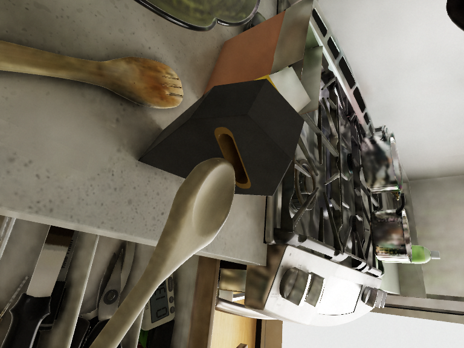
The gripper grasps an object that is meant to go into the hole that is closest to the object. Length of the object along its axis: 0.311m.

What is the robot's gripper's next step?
Tilt the object's back end 6.0 degrees to the right, pivoting on its leading end. Then guide it straight in.
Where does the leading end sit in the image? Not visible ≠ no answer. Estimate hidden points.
(230, 167)
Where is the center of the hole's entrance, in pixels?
(233, 160)
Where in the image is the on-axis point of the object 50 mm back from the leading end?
(200, 211)
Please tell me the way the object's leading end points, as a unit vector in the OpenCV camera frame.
[0.43, -0.64, 0.64]
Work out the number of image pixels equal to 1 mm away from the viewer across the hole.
0.8
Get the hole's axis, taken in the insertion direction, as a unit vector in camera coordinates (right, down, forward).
[0.34, -0.69, 0.64]
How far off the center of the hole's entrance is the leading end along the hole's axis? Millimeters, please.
8 mm
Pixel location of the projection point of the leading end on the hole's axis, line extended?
(230, 166)
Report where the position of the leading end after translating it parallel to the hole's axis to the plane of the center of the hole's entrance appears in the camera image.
(234, 160)
